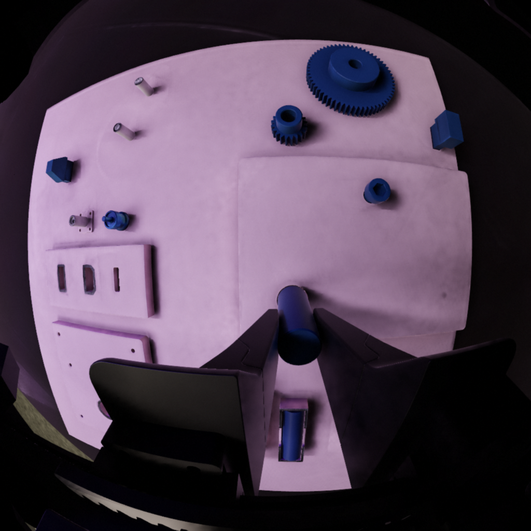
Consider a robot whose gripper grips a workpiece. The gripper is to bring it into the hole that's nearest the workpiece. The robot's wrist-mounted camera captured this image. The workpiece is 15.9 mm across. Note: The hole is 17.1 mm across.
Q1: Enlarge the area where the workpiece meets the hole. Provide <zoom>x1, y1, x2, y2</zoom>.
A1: <zoom>250, 250, 350, 350</zoom>
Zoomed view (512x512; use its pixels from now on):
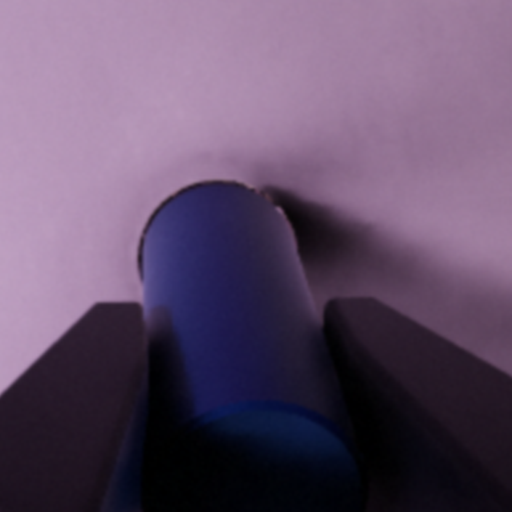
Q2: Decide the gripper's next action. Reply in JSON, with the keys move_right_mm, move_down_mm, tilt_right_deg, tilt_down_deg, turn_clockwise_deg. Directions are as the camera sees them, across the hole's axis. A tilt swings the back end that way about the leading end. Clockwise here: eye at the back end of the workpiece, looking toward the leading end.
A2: {"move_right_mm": 0.1, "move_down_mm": 1.6, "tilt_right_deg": -3, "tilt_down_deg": -9, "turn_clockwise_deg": 0}
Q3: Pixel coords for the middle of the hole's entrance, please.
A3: (218, 259)
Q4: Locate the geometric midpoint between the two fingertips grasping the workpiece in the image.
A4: (214, 358)
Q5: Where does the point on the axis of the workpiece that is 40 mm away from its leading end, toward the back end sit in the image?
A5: (246, 438)
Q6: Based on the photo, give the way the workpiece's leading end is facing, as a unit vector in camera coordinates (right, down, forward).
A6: [0.05, -0.22, 0.97]
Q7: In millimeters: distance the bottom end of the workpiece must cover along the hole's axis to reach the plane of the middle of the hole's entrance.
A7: Hard to tell from nearly end-on: about 0 to 12 mm. A side view would settle it.
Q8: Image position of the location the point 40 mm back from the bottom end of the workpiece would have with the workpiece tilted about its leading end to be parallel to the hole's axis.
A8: (223, 362)
